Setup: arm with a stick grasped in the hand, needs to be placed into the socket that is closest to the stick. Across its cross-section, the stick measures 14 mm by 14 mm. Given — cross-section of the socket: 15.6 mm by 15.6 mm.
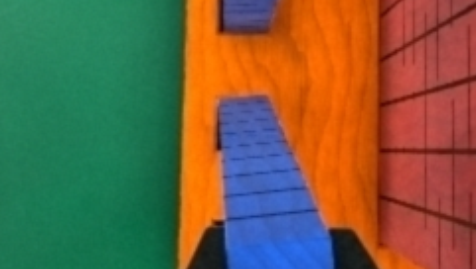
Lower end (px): (245, 121)
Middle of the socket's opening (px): (242, 125)
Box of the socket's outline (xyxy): [214, 97, 269, 153]
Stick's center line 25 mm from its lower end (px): (248, 137)
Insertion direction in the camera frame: [-0.03, 0.15, 0.99]
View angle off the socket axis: 2°
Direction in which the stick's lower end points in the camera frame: [-0.06, -0.04, 1.00]
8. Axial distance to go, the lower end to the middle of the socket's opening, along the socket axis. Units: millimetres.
Hard to tell when looking along the axis: probably 16 to 46 mm. A side view would help.
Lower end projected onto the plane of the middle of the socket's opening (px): (243, 123)
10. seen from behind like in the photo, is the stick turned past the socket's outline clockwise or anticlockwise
anticlockwise
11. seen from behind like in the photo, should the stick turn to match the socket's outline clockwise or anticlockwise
clockwise
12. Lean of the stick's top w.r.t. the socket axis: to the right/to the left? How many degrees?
Right, 1°
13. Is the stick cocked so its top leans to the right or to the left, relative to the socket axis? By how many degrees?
Right, 1°
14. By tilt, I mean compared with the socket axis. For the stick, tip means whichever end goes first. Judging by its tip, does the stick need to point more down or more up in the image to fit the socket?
down
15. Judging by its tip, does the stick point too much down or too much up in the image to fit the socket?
up
